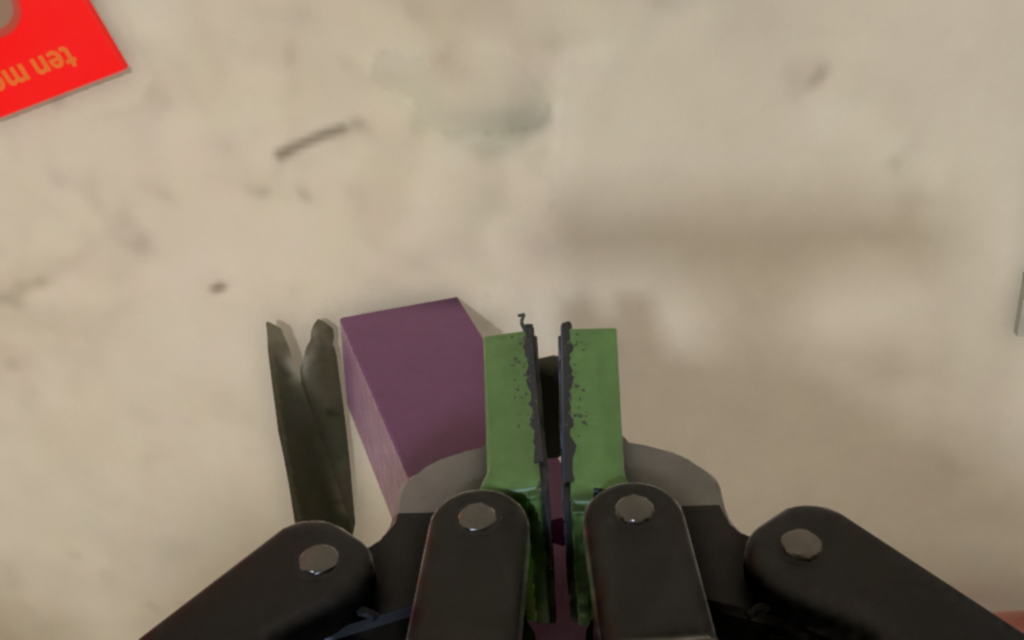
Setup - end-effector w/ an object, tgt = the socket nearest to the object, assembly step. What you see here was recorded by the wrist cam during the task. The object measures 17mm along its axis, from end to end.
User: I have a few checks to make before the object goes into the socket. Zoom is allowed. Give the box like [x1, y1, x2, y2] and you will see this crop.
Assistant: [390, 330, 690, 630]
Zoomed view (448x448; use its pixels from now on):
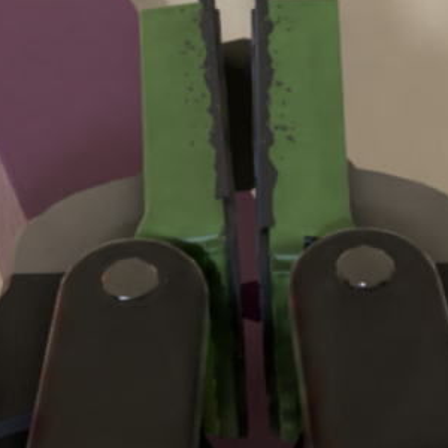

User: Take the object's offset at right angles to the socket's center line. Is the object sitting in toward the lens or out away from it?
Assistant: out

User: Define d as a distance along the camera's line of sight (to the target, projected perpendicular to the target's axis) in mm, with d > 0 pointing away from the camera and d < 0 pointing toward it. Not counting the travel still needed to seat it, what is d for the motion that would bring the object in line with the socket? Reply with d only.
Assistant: -1.7

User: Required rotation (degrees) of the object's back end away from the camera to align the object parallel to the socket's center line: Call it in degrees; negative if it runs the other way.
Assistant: -7

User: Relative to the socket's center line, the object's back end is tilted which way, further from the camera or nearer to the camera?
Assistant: Further

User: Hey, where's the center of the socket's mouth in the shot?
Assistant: (257, 300)

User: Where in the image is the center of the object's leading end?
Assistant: (239, 183)

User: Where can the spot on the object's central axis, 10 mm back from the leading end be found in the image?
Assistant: (242, 104)

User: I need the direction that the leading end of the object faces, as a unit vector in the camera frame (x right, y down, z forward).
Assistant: [-0.02, 0.90, 0.44]

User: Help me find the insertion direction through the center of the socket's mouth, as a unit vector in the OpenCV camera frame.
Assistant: [-0.02, 0.84, 0.54]

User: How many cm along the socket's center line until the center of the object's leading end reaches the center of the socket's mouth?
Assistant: 1.57 cm

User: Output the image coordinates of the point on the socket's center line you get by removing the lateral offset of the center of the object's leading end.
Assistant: (264, 195)

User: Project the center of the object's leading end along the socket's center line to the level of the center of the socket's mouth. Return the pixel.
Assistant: (233, 288)
